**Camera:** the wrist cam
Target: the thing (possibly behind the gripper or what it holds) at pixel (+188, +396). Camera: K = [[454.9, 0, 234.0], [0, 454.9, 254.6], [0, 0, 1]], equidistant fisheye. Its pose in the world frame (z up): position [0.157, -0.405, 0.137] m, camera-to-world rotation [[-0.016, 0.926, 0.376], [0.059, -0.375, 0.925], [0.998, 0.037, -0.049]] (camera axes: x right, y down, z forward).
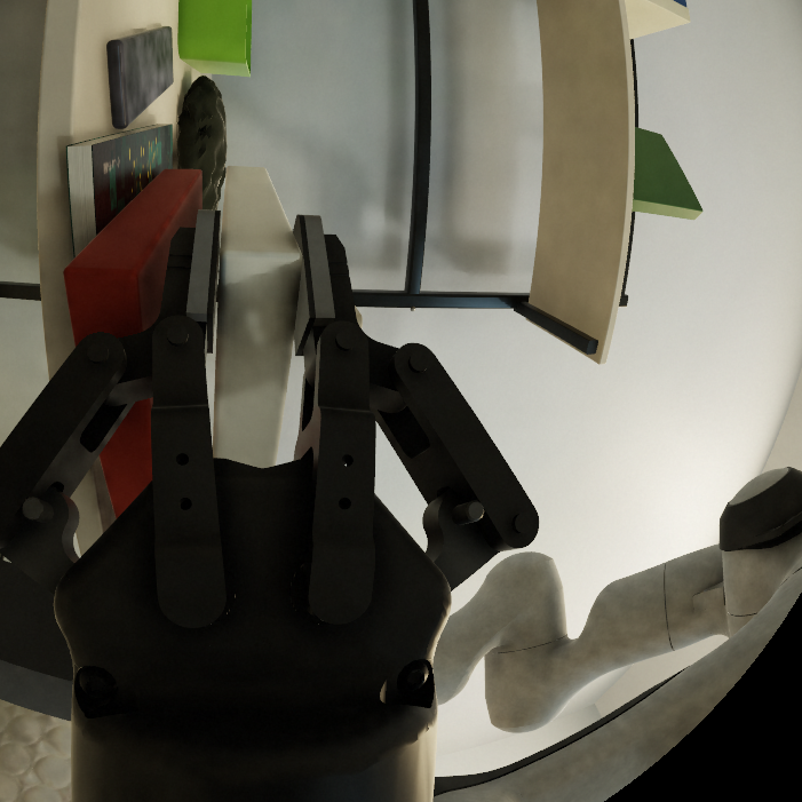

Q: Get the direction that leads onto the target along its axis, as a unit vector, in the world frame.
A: [0.00, 0.00, -1.00]
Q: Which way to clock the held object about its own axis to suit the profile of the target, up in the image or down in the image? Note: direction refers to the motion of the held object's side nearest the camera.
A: Down
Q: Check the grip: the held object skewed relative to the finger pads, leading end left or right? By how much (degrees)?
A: Left, 89.8 degrees
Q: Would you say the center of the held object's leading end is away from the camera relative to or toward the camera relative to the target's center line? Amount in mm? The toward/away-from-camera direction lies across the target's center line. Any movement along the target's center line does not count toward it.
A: Can't tell exactly from this view: somewhere between 23.0 mm toward and 4.0 mm toward. A closer look or another angle would help.
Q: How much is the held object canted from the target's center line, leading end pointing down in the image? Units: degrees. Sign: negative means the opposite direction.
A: 0.8
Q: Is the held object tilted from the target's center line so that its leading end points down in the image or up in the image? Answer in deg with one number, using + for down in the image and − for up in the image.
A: 0.8
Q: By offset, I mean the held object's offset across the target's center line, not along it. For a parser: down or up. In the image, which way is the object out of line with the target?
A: up
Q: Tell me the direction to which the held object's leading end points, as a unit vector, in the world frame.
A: [-0.03, -0.06, -1.00]
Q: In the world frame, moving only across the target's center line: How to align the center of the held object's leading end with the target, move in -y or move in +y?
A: +y
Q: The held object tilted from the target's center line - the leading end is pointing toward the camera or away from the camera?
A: Toward
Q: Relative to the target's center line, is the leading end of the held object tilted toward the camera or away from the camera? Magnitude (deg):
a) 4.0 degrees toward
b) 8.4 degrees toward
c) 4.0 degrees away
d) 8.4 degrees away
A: a
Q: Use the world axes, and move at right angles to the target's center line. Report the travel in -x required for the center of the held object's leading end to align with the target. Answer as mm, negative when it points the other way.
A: -8.9
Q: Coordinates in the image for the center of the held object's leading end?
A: (216,387)
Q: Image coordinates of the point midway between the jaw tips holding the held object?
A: (257,248)
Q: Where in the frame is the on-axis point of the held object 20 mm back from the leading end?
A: (255,388)
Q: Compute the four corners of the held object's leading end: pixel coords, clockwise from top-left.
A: (226,165), (215,433), (208,605), (219,250)
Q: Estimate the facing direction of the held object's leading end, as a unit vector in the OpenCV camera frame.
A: [-1.00, -0.05, -0.02]
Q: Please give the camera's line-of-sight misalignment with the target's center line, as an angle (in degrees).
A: 82.3 degrees
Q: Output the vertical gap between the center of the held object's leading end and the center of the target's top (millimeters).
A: 15.0 mm
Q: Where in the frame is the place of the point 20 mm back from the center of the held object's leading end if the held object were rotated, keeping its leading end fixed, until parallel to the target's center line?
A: (255,389)
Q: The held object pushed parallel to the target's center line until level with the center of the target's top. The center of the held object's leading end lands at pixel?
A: (187,385)
